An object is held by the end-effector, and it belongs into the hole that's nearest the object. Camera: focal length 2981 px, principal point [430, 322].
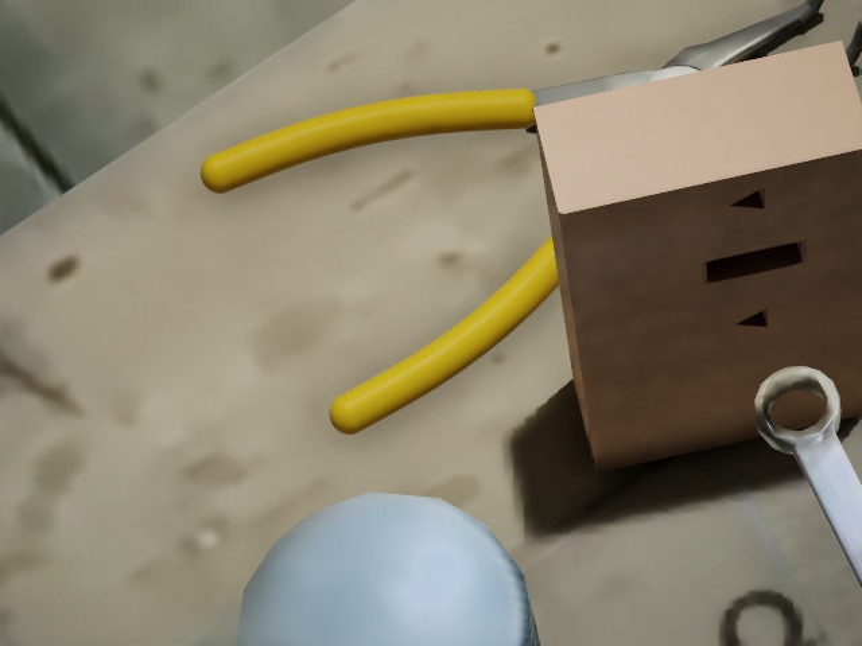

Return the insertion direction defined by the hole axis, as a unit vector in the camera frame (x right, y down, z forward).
[-0.18, -0.85, 0.49]

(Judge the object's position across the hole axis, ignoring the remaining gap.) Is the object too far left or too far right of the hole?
left

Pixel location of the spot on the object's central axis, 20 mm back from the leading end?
[823, 459]

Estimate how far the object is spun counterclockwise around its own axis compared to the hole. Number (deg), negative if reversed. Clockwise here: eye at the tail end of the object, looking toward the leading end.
4

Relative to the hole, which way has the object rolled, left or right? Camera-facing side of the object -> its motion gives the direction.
Left

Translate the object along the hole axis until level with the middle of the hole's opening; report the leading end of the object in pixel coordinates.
[749, 263]

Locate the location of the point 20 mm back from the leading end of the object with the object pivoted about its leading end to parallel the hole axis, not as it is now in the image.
[805, 465]

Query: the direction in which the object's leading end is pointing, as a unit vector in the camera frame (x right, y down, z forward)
[-0.35, -0.79, 0.51]

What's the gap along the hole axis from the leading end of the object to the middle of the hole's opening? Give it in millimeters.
26.1 mm

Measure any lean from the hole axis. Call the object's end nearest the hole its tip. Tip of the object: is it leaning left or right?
Left.

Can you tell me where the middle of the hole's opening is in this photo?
[754, 262]

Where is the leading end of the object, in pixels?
[780, 376]
